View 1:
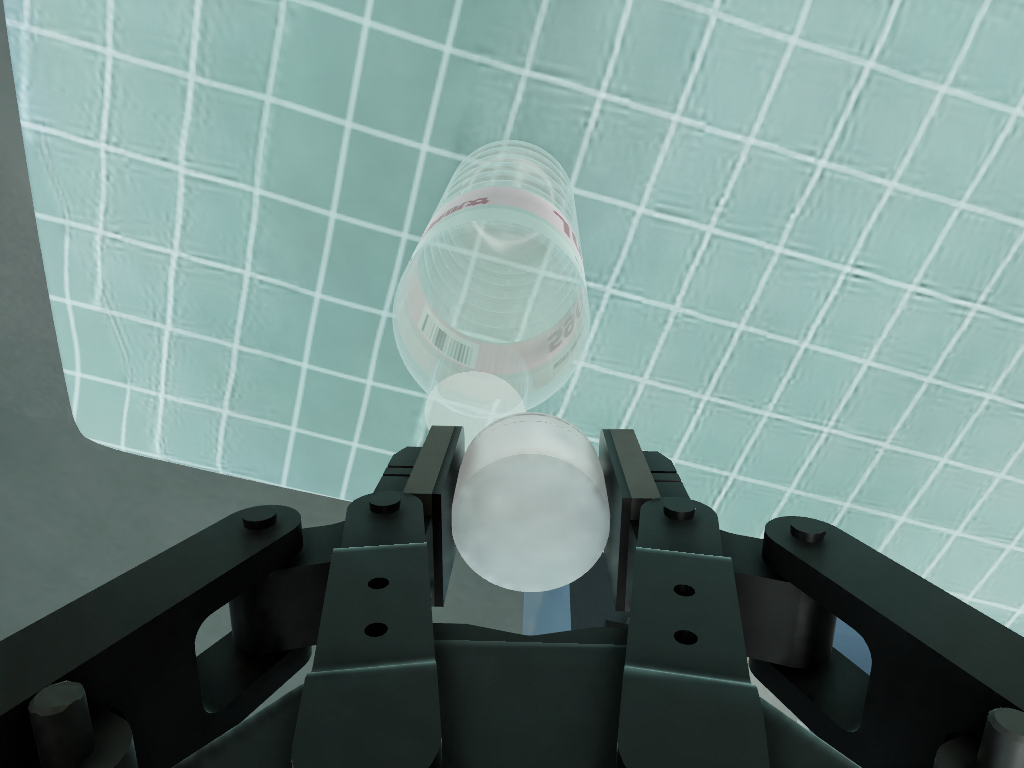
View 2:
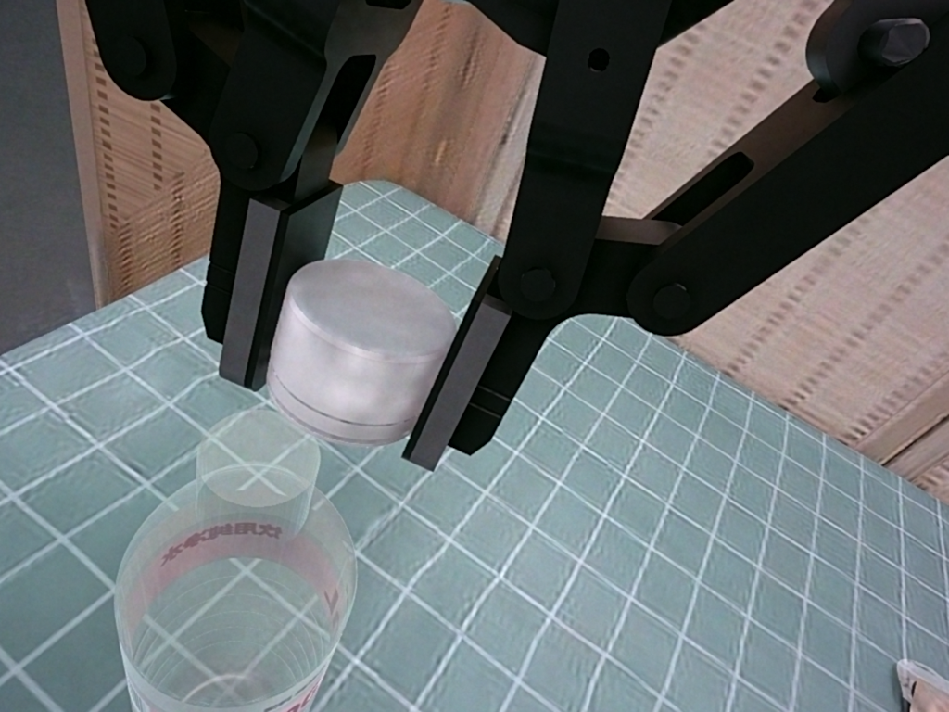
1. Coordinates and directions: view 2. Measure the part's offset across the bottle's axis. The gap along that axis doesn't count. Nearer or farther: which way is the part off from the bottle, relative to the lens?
Nearer
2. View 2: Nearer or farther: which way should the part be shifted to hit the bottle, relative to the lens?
Farther
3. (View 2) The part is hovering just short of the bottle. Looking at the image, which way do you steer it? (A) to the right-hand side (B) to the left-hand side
B
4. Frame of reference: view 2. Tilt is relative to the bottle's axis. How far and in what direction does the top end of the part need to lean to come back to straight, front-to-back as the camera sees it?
9° toward the camera
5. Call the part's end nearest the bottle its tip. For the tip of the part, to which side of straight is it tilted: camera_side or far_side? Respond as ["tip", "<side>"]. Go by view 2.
["tip", "camera_side"]
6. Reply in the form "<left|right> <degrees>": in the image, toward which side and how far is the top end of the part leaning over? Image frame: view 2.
right 4
